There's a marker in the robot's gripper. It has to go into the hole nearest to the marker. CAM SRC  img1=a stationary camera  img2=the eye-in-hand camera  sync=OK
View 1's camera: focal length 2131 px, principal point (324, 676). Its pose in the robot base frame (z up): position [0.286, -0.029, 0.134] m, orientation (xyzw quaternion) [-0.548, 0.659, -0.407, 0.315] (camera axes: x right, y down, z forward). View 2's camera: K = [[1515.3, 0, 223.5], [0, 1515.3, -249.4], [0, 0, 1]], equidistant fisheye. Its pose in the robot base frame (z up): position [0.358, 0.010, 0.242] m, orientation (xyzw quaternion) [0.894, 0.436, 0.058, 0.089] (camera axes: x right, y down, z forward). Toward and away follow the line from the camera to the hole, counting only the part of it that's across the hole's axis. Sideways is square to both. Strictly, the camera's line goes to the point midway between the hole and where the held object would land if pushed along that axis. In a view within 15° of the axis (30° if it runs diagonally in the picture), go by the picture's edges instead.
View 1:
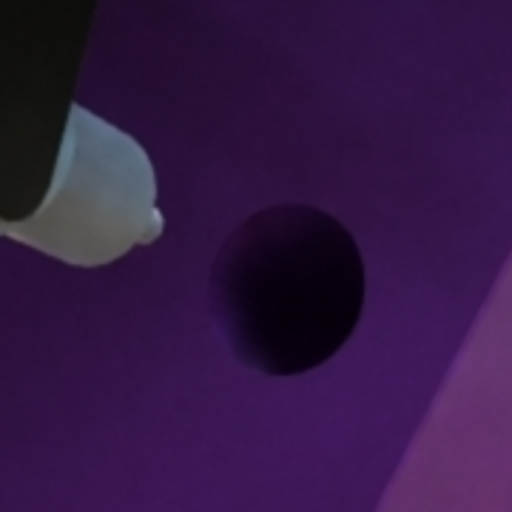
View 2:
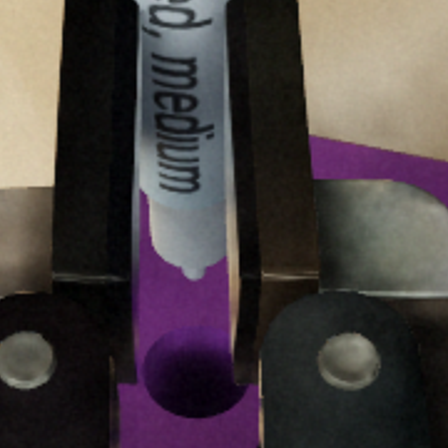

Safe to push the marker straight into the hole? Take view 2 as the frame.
Yes. It's lined up and straight, so push it straight in.
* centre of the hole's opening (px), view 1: (284, 289)
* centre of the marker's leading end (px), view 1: (152, 228)
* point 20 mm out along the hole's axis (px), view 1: (174, 237)
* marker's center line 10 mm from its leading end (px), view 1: (85, 193)
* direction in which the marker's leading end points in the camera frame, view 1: [0.36, 0.03, 0.93]
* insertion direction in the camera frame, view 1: [0.38, 0.02, 0.92]
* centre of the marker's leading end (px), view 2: (194, 274)
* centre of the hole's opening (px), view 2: (196, 371)
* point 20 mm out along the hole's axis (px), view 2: (195, 291)
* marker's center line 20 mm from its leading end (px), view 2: (191, 177)
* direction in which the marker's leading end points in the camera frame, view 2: [0.00, 0.77, 0.63]
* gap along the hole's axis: 24 mm
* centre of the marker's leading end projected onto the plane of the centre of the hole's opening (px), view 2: (196, 370)
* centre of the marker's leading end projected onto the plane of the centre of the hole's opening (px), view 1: (285, 290)
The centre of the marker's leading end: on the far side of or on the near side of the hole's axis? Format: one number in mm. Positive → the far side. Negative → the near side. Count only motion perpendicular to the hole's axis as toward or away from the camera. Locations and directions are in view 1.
0
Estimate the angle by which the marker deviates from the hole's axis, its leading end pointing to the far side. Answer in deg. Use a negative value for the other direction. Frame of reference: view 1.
0
